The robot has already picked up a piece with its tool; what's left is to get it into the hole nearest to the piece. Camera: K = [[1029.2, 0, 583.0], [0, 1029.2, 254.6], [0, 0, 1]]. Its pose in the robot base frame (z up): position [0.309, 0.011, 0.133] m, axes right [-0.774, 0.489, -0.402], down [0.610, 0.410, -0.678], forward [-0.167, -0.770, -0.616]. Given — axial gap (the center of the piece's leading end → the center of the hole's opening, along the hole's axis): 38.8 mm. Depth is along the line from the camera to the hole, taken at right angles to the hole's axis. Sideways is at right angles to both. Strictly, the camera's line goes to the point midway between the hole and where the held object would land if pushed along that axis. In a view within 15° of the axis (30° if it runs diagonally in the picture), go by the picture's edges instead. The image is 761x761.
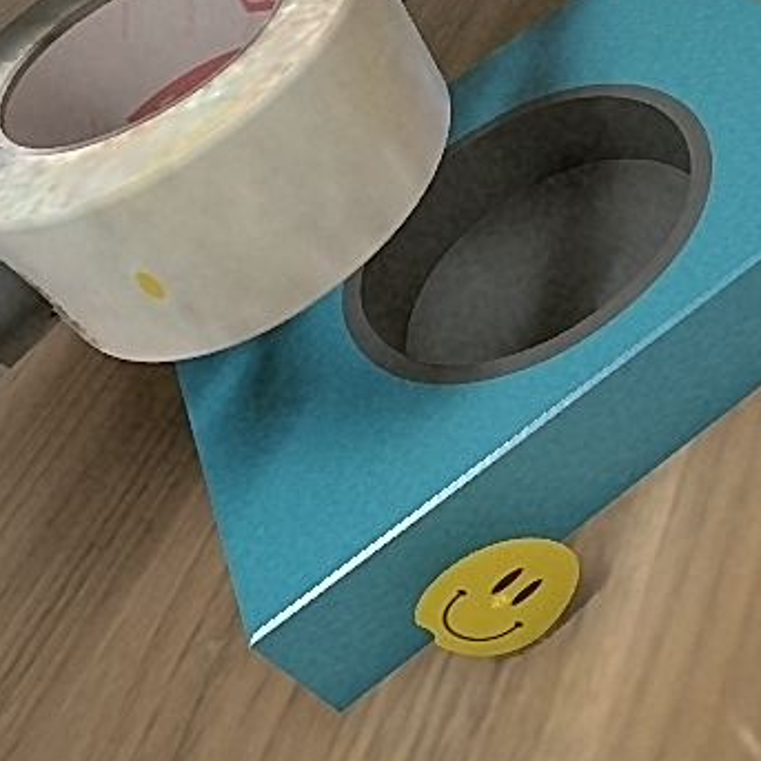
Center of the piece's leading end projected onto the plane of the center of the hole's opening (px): (388, 340)

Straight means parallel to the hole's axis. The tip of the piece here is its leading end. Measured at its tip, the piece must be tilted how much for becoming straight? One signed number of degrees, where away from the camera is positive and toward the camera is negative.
-6.8°

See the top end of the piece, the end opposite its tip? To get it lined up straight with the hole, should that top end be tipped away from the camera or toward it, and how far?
Away from the camera, 6.8 degrees.
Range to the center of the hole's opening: 19.2 cm
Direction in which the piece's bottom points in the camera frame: [0.31, 0.64, 0.70]

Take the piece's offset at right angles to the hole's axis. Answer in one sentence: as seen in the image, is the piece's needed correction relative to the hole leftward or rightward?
Its needed correction is rightward.

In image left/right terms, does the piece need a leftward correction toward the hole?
No

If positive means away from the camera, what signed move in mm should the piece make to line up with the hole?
+7.4 mm

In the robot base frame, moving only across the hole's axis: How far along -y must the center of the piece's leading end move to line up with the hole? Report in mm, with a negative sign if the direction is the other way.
+5.1

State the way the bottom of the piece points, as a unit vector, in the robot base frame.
[0.03, -0.12, -0.99]

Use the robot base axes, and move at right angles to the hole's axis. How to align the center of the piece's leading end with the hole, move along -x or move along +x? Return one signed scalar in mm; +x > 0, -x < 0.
-33.1
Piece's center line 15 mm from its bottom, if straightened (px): (196, 108)
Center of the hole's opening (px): (522, 216)
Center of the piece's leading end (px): (257, 182)

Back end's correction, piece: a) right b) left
b

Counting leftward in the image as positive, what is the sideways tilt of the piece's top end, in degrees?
-2.4°

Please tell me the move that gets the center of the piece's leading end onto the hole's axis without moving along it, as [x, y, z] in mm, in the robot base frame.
[-33.1, -5.1, 0.0]
